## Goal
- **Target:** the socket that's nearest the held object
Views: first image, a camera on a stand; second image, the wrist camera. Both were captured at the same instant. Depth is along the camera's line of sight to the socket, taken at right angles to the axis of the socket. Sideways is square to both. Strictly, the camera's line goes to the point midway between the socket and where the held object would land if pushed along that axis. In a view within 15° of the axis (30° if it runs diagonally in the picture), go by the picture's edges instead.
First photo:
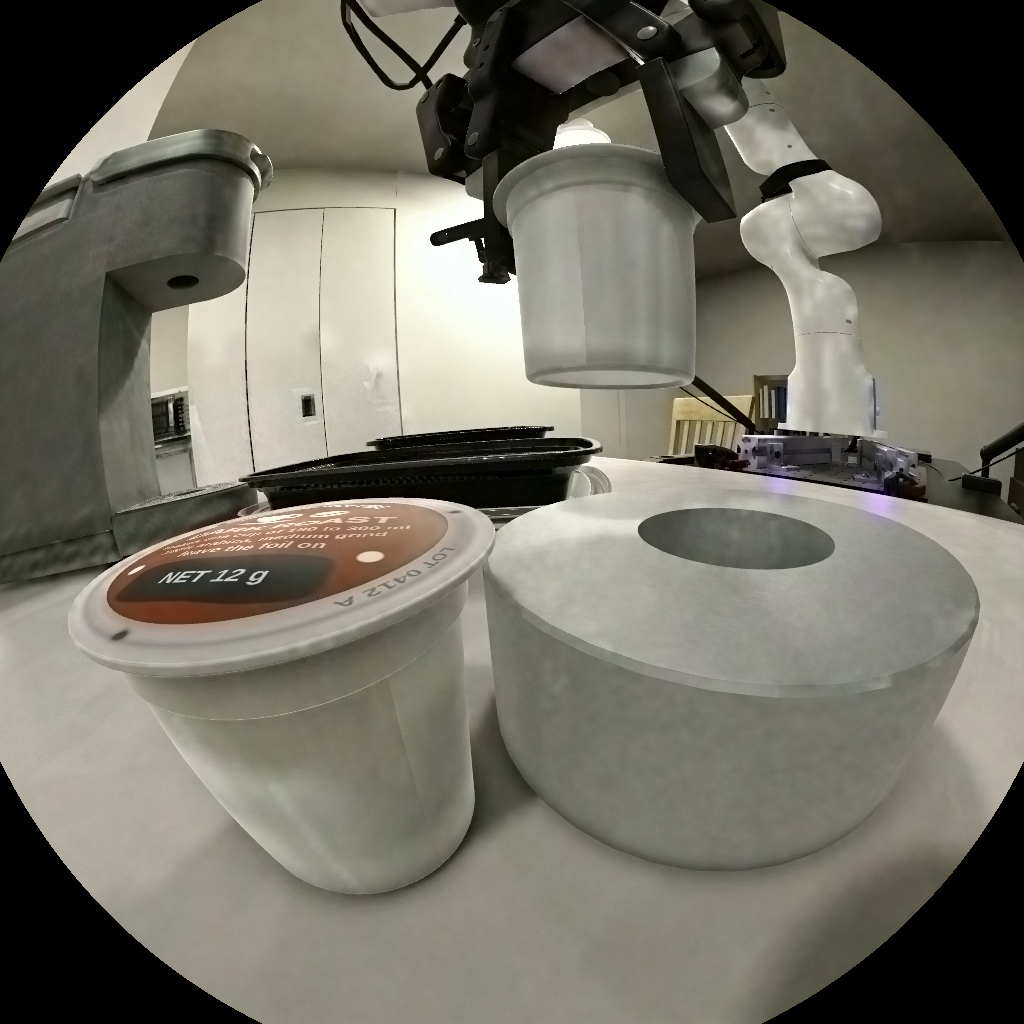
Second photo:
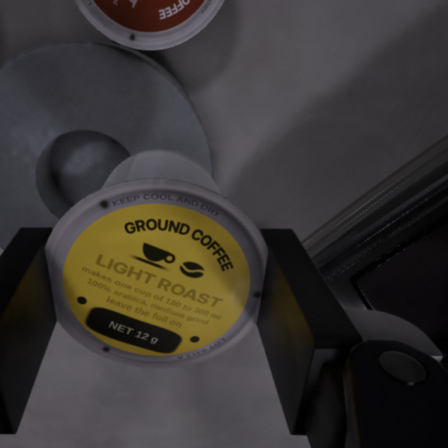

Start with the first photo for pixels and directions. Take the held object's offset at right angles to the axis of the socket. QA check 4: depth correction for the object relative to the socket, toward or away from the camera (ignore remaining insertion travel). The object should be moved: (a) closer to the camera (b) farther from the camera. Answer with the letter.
a
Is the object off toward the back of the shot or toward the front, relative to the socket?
Toward the back
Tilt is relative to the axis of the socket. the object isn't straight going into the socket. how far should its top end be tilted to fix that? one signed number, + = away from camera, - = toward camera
-2°
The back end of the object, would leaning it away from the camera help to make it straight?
No
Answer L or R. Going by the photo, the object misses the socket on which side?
L
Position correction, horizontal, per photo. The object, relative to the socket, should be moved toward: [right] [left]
Right
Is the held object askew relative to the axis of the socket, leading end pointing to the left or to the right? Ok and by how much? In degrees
2° left
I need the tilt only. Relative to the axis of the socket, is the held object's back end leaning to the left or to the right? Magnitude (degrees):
2° right
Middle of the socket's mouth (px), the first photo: x=737, y=531
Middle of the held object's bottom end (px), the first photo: x=610, y=381
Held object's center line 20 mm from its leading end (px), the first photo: x=607, y=296
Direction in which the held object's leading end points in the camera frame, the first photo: [0.01, 0.98, 0.21]
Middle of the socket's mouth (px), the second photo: x=88, y=183
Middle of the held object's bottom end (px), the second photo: x=160, y=205
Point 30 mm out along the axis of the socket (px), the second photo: x=72, y=212
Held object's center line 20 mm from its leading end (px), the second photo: x=159, y=234
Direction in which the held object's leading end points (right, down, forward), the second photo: [0.01, -0.51, 0.86]
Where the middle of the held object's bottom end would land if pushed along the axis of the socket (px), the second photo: x=160, y=176
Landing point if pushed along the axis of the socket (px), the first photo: x=614, y=514
